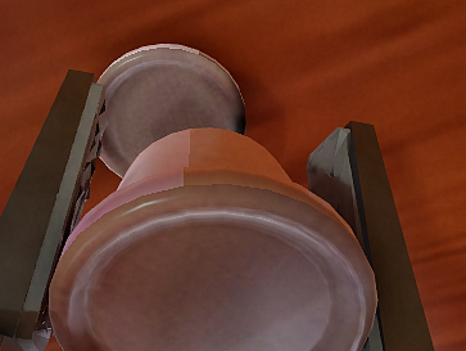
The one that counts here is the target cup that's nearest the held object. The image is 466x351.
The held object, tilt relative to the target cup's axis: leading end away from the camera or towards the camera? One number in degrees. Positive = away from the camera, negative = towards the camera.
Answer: 0
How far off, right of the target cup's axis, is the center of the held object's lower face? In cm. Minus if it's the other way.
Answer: 0.89
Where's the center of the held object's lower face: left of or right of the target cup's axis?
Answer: right
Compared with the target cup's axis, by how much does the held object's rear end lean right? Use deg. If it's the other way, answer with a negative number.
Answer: 1
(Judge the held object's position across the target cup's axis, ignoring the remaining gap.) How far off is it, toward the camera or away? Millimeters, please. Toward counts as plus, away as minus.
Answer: +1.4 mm
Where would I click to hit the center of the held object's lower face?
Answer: (204, 198)
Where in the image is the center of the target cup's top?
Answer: (166, 127)
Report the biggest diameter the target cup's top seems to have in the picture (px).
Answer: 162 px
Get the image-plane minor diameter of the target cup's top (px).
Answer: 143 px
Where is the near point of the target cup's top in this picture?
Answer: (168, 48)
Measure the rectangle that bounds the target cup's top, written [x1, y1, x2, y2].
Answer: [85, 49, 247, 193]
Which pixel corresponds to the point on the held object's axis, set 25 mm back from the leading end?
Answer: (211, 321)
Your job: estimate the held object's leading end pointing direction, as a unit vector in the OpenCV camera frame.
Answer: [0.01, -0.40, 0.92]
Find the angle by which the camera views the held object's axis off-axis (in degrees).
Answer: 37 degrees
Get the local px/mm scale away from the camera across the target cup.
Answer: 3.5
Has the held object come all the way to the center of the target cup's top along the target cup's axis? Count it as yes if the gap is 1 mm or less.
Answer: no
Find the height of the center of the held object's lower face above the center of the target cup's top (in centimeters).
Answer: 3.02 cm
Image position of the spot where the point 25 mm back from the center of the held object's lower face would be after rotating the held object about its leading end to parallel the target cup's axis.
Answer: (208, 321)
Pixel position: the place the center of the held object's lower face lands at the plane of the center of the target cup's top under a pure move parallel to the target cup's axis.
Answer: (201, 124)
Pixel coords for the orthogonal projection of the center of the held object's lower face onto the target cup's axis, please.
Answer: (155, 202)
